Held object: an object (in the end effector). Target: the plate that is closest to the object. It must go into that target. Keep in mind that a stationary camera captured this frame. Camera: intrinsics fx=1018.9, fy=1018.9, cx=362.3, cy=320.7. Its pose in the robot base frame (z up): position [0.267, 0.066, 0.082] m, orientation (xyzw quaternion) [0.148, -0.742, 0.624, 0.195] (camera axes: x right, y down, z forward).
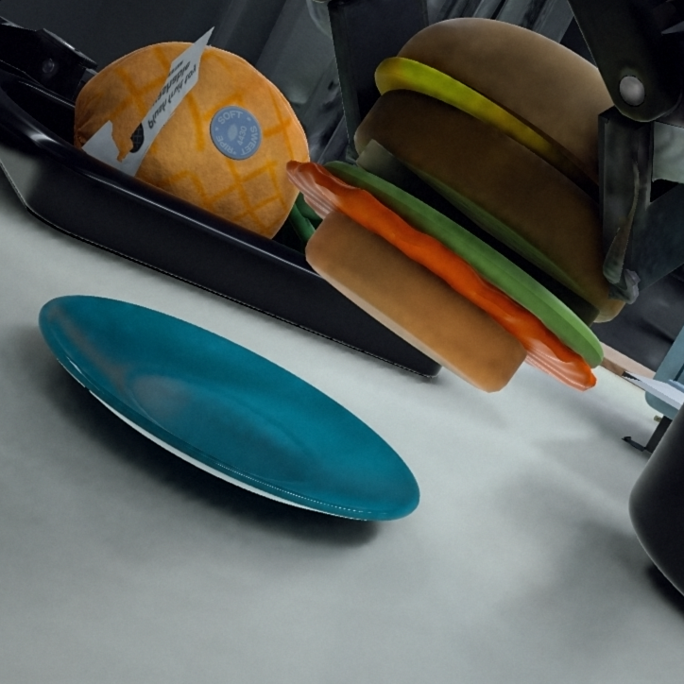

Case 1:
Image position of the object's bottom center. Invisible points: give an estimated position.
(395, 329)

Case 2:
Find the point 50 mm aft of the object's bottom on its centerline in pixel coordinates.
(531, 141)

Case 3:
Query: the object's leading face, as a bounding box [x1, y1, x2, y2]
[301, 261, 490, 397]

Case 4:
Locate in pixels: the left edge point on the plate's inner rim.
(66, 302)

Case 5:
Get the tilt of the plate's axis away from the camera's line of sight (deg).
75°

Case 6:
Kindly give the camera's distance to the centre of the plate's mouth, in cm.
24.7 cm

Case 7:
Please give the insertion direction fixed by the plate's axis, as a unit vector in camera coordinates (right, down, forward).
[-0.47, 0.87, 0.14]

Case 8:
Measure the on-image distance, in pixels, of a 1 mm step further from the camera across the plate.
1.1

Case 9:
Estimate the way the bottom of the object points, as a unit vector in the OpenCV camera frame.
[-0.59, 0.81, -0.02]

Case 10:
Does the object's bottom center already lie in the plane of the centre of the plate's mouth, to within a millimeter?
no

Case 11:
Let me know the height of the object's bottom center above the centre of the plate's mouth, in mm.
35 mm

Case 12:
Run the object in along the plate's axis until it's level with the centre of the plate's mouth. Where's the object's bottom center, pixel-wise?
(318, 469)

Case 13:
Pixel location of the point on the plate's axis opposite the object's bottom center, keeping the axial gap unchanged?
(308, 267)

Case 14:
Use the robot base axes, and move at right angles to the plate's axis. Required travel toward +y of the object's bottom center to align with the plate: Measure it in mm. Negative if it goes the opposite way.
-24

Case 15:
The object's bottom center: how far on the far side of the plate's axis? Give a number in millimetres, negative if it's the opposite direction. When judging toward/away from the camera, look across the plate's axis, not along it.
-22

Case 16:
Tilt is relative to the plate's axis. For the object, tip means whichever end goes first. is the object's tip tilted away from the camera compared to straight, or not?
no

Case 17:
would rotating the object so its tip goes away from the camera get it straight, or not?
yes

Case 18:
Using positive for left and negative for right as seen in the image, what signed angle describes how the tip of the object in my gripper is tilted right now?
7°

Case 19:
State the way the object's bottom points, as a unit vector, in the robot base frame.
[0.14, 0.15, -0.98]

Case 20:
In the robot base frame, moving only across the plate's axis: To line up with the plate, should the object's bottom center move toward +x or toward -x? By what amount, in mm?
+x, 22 mm

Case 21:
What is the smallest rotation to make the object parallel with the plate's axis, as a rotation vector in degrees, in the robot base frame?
[-9, 8, 0]

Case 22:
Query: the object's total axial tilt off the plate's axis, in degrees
12°
